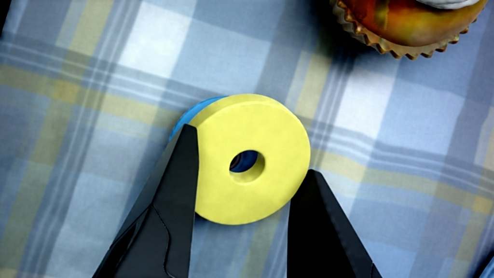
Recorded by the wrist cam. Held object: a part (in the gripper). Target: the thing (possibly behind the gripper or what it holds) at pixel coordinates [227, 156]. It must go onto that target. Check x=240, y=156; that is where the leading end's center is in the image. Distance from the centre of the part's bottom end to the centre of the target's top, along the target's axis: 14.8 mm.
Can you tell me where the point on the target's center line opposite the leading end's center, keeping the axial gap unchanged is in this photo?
x=233, y=159
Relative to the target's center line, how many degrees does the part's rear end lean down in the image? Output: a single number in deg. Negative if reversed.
+23
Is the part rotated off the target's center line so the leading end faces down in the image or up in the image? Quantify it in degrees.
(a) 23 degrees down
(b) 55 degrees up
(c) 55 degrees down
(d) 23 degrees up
d
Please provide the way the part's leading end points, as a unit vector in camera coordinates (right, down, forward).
[-0.31, -0.41, 0.86]
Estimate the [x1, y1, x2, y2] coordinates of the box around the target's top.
[166, 95, 286, 216]
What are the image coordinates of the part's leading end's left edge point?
x=173, y=162
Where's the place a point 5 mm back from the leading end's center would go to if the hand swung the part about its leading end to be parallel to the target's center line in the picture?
x=242, y=157
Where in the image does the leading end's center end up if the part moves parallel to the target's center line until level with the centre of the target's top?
x=233, y=153
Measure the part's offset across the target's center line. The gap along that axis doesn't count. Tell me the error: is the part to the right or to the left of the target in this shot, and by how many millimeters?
To the right, 2.2 millimeters
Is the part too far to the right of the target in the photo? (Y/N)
Y
